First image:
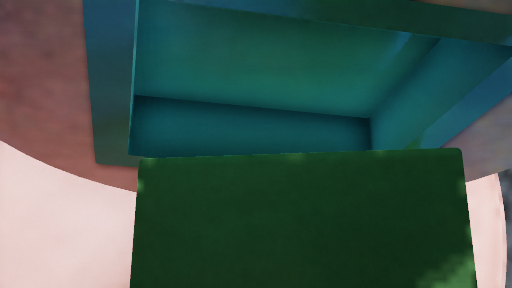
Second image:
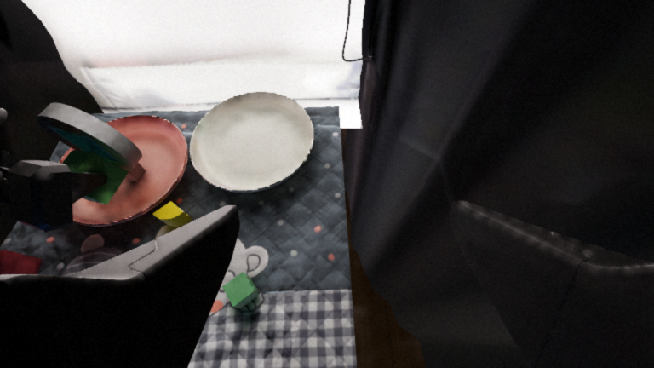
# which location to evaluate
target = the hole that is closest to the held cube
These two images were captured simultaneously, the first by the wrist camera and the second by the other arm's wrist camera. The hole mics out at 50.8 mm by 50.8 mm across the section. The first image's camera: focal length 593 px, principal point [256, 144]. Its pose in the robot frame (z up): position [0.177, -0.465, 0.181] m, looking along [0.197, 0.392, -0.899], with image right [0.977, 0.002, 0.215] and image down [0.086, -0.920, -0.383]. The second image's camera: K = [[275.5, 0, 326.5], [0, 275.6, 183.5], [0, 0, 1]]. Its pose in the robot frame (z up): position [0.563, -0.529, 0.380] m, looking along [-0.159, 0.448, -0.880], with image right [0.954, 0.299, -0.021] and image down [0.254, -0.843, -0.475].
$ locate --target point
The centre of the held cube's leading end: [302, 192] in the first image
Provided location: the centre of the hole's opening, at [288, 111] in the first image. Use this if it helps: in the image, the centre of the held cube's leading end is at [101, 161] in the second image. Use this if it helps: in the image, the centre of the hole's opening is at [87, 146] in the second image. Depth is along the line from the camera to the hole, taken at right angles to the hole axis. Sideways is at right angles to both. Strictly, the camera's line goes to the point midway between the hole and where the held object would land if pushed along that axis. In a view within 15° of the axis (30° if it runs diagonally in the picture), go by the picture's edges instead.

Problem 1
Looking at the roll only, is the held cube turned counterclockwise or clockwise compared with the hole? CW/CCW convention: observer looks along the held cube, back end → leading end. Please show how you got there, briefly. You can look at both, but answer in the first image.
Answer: Across its leading end, its midline runs from [176, 195] to [435, 188]
Matched to the hole, that would run from [173, 184] to [421, 199]
So it's rolled about 20° counterclockwise
So: counterclockwise

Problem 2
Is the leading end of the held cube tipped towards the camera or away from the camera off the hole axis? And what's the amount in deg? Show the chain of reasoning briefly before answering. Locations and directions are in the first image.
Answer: If it were straight, the held cube would be seen about 72° from end-on
It's seen about 75° from end-on
Its back end leans 75 - 72 = 3° away from the camera, so its leading end points towards the camera
So: towards, 3°

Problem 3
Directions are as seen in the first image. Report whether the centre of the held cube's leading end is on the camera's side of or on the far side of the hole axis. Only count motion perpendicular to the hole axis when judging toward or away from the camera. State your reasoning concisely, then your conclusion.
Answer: The first image: leading end at [302, 192], hole at [288, 111]
The second image: leading end at [101, 161], hole at [87, 146]
Let g be the gap along the axis, d the offset away from the first image's camera, and s the offset to the right in the first image
s ≈ 2.1 mm
In the first image it looks 15.7 mm out along the axis: 0.9 g + 0.44 d - 0.01 s = 15.7
In the second image it looks 20.9 mm across the axis (right is positive): 0.93 d + 0.37 s = 20.9
Solving: g = 6.9 mm, d = 21.6 mm
So: far side

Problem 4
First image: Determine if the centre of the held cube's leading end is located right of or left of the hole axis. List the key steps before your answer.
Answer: Leading end at [302, 192], hole at [288, 111]
Gap along the axis ≈ 6.9 mm
Pushed straight in, it lands at [301, 159]
Its miss has a component of 11.7 px right
Scale that way ≈ 5.56 px/mm
Offset = 11.7 / 5.56 = 2.1 mm
So: right

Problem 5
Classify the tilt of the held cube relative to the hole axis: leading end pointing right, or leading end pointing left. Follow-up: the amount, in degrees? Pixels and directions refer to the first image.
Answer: 0°

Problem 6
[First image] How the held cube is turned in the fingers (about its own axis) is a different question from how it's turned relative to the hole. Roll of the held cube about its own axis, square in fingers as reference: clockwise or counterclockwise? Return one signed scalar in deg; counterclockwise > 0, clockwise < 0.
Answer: 10
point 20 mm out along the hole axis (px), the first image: [291, 230]
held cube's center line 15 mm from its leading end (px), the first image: [304, 271]
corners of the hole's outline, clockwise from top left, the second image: [54, 129], [88, 139], [117, 162], [87, 153]
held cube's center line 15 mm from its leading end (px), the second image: [94, 170]
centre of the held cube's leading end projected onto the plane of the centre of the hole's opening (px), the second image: [104, 157]
